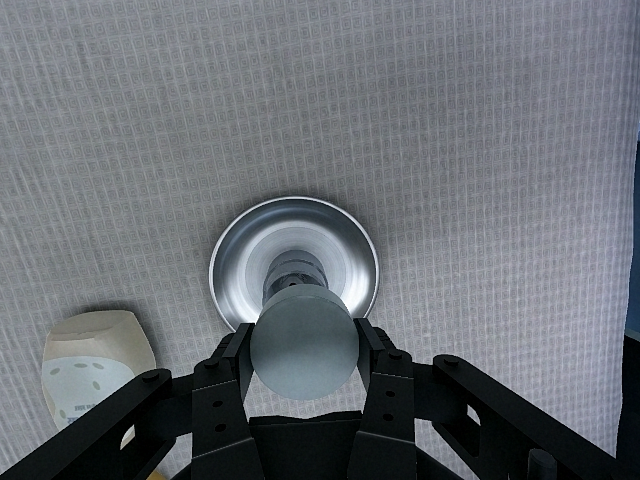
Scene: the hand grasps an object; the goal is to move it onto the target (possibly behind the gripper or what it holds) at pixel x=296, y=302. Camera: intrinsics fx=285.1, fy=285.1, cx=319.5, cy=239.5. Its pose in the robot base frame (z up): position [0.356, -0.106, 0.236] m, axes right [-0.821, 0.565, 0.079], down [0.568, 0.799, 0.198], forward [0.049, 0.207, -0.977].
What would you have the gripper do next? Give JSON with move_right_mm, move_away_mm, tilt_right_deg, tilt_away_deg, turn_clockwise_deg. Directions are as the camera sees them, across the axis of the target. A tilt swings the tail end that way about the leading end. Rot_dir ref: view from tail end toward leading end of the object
{"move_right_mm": -5.0, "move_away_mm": 0.7, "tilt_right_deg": 1, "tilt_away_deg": 6, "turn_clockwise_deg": 0}
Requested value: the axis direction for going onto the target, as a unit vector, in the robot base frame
[0.00, 0.00, -1.00]
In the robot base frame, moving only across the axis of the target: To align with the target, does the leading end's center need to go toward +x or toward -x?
+x
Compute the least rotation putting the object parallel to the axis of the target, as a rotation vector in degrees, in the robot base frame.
[-6, 2, 0]
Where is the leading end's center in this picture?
[305, 330]
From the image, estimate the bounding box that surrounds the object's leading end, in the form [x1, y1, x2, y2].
[257, 283, 351, 375]
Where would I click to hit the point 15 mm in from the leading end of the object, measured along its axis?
[305, 342]
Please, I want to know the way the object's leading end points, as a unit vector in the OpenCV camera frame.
[-0.06, -0.10, 0.99]
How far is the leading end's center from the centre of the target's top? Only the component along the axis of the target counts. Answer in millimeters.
38.5 mm
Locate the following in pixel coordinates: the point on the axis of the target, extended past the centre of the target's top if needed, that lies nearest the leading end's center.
[295, 331]
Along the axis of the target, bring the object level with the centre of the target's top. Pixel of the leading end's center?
[303, 301]
